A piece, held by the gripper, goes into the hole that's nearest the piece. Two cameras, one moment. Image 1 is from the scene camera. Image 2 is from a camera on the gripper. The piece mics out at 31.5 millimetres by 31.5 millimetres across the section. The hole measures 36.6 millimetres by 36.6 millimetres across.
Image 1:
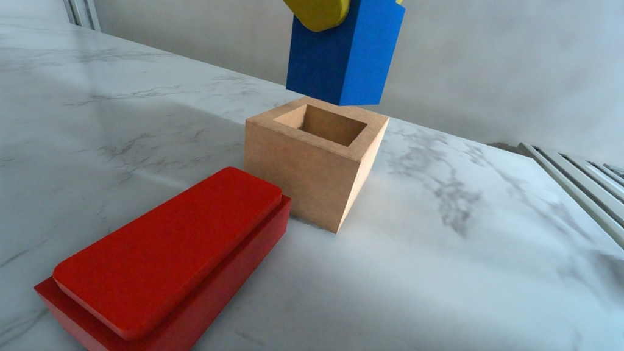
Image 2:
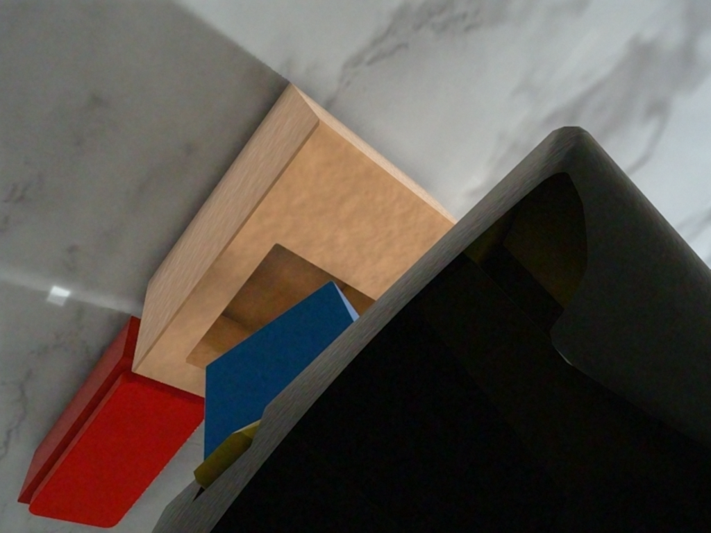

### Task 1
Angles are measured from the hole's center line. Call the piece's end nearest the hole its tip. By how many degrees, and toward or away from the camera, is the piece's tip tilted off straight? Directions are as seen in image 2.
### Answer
6 degrees, away from the camera.
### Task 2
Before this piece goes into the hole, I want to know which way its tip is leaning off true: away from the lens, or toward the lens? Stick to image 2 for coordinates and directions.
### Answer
Away from the lens
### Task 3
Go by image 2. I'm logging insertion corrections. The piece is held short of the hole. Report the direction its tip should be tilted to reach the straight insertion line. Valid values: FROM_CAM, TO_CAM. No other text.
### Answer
TO_CAM
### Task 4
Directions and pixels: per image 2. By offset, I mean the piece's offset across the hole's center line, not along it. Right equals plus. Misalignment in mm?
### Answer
1.6 mm
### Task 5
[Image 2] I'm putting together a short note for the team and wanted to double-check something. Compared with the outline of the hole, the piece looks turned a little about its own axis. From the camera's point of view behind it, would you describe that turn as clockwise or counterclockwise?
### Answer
Clockwise
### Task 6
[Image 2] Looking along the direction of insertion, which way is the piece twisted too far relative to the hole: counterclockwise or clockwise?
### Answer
clockwise
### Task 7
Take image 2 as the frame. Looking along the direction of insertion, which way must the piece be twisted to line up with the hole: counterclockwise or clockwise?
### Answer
counterclockwise
